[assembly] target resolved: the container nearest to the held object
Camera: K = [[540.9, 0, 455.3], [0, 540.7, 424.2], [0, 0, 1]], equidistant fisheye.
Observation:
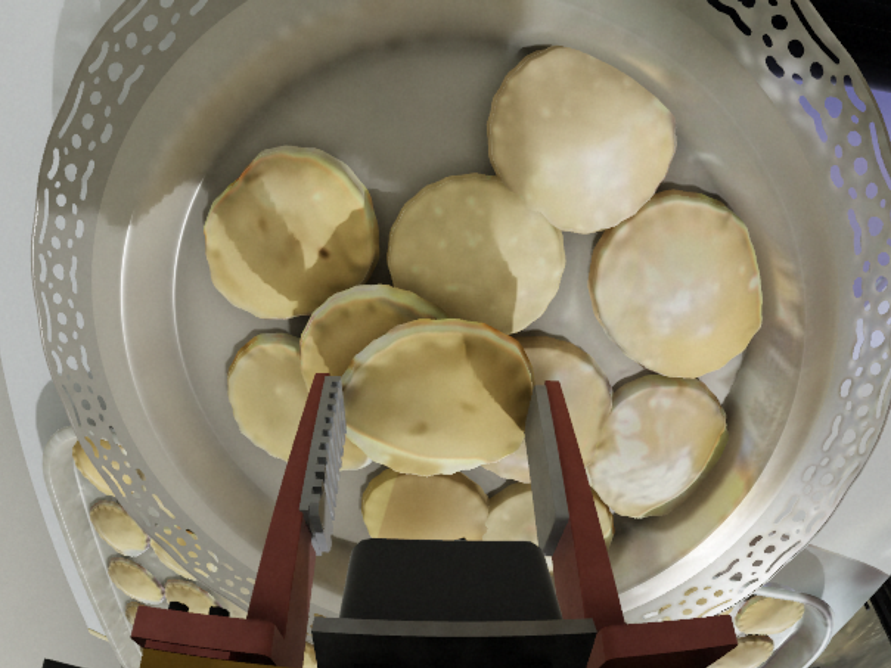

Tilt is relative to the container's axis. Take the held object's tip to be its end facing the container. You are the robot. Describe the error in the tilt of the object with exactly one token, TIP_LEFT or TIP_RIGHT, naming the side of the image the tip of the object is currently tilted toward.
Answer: TIP_LEFT

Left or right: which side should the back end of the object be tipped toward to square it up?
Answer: Left

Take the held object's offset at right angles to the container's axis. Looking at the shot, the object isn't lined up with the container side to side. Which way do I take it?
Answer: Left

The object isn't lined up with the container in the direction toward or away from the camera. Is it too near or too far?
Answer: Too far

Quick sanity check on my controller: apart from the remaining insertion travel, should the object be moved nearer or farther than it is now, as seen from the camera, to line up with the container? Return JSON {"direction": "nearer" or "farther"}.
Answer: {"direction": "nearer"}

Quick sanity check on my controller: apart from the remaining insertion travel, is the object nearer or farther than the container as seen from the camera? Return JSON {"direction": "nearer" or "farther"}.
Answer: {"direction": "farther"}
